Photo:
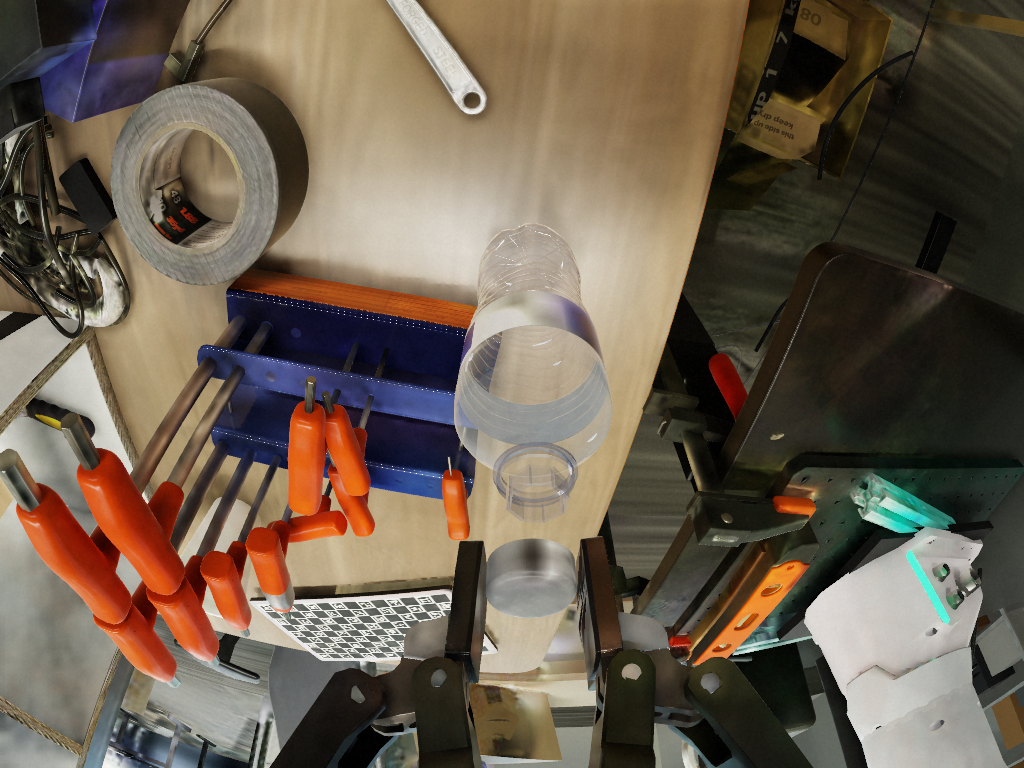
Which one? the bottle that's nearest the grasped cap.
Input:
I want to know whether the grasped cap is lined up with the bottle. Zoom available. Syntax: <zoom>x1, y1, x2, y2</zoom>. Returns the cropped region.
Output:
<zoom>410, 410, 630, 630</zoom>
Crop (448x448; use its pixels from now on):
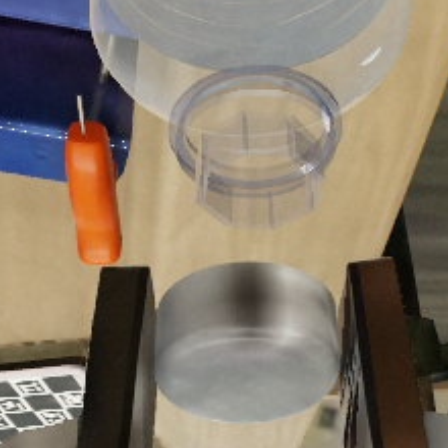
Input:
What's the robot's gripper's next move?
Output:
Move the grasped cap 2.9 mm right and 2.2 mm to the far side. Then push it straight on.
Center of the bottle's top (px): [259, 190]
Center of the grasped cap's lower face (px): [246, 316]
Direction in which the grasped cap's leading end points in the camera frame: [0.01, -0.58, 0.82]
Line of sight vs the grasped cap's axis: 56°
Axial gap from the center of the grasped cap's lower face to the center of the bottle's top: 25.9 mm
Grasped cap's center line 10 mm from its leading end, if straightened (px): [248, 374]
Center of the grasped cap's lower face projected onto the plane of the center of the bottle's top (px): [241, 183]
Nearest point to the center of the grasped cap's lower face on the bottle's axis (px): [266, 322]
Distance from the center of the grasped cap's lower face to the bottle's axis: 3.6 mm
